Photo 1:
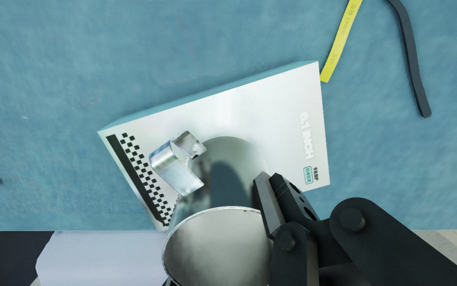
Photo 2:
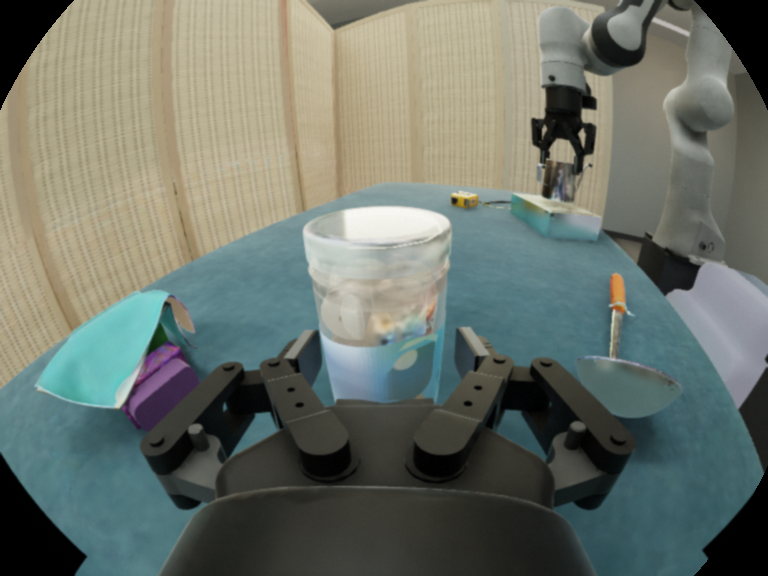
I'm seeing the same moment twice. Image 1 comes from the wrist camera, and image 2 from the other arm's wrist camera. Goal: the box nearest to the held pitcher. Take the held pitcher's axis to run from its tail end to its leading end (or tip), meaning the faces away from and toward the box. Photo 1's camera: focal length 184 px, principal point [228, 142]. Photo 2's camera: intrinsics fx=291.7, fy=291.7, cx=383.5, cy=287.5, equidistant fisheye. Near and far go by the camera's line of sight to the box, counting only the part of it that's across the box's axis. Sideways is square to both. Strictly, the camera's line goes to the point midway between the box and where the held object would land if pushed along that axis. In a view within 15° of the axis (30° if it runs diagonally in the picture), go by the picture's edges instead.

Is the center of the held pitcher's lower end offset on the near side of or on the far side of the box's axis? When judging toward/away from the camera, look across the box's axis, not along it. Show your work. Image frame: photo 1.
Photo 1: leading end at [225, 173], box at [225, 160]
Photo 2: leading end at [557, 199], box at [553, 203]
Let g be the gap along the axis, d the offset away from photo 1's camera, and s the offset to the right in photo 1
s ≈ -0.7 mm
In photo 1 it looks 10.6 mm out along the axis: 0.47 g + 0.88 d = 10.6
In photo 2 it looks 10.0 mm out along the axis: 0.99 g + 0.04 d + 0.14 s = 10.0
Solving: g = 9.9 mm, d = 6.7 mm
Answer: far side

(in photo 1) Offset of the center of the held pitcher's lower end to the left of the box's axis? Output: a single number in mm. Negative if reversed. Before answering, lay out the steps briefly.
Leading end at [225, 173], box at [225, 160]
Gap along the axis ≈ 9.9 mm
Pushed straight on, it lands at [225, 167]
Its miss has a component of 0.7 px left
Scale that way ≈ 1.09 px/mm
Offset = 0.7 / 1.09 = 0.6 mm
Answer: 0.6

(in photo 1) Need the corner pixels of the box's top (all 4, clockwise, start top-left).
[95, 131], [319, 59], [331, 184], [158, 233]

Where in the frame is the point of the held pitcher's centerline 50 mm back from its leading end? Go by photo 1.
[227, 215]

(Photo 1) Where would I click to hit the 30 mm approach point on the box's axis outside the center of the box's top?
[226, 179]

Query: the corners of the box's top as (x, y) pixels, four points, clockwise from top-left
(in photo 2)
[511, 193], [556, 197], [602, 217], [550, 212]

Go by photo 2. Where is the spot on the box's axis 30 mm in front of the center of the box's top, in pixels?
[555, 189]

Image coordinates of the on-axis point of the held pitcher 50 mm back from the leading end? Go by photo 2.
[560, 175]

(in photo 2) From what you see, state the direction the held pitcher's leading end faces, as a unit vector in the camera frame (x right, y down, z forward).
[0.03, 0.88, 0.47]

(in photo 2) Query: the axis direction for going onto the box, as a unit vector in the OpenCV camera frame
[0.03, 0.89, 0.46]

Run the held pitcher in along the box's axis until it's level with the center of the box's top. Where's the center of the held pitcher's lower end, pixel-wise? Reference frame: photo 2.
[556, 203]

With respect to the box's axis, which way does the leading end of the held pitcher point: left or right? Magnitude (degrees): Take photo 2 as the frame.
left, 1 degree
